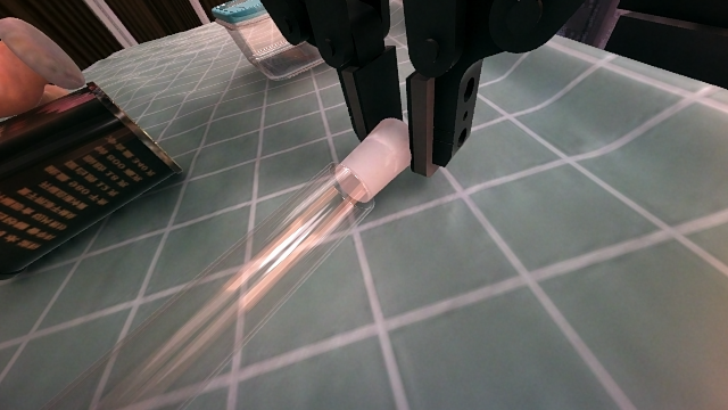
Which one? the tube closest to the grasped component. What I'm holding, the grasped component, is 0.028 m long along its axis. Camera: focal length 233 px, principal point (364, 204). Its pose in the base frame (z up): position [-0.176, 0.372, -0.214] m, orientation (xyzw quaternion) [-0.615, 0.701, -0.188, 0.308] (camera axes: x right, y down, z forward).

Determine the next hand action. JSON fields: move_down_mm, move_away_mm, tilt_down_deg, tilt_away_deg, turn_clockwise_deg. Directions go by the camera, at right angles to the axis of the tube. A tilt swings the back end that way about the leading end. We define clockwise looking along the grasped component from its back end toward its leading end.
{"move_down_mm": 0.2, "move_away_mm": -4.4, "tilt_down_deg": 0, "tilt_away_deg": 0, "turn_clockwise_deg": 0}

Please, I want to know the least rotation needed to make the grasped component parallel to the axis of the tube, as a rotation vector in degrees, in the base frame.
[0, 0, 0]

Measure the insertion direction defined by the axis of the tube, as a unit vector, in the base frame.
[-0.72, 0.69, 0.00]

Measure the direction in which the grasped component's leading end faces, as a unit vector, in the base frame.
[-0.72, 0.69, 0.00]

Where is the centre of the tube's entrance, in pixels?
(350, 187)

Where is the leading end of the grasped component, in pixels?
(350, 185)

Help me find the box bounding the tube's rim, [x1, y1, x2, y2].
[330, 164, 372, 207]

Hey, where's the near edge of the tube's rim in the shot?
(360, 178)

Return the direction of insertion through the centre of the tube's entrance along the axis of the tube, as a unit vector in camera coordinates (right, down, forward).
[-0.64, 0.66, -0.40]

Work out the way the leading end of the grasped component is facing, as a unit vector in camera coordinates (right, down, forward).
[-0.64, 0.66, -0.40]

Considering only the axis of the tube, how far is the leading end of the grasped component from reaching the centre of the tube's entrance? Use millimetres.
2 mm

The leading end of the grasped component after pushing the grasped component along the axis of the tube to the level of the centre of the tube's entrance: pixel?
(346, 190)
